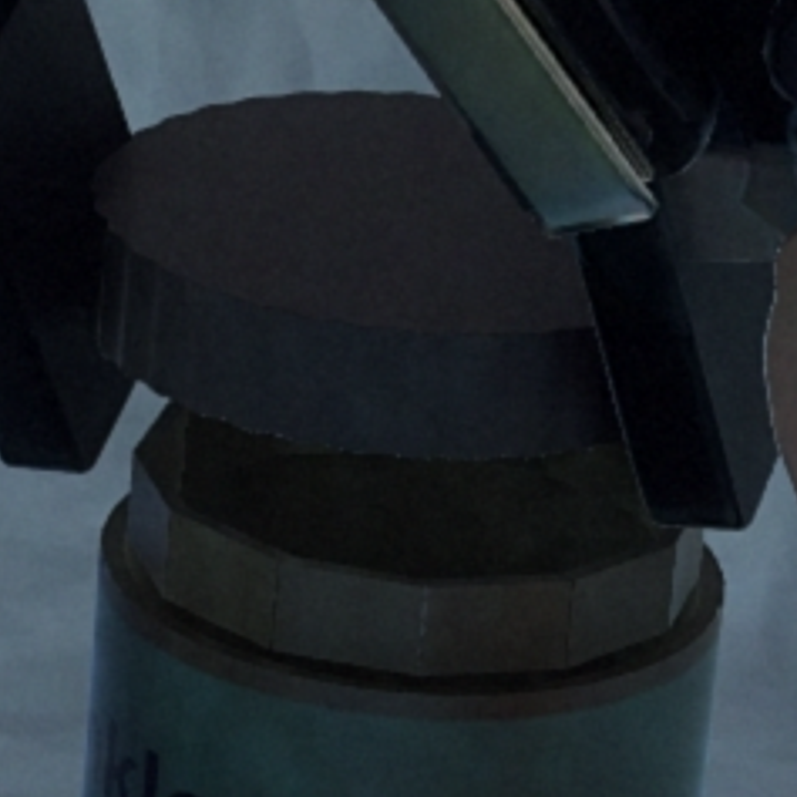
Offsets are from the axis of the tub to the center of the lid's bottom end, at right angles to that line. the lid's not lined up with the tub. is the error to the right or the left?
to the left
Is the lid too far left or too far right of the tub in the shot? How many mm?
Left, 1.9 mm
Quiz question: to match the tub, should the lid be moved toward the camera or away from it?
Toward it
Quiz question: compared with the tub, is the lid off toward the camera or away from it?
Away from it
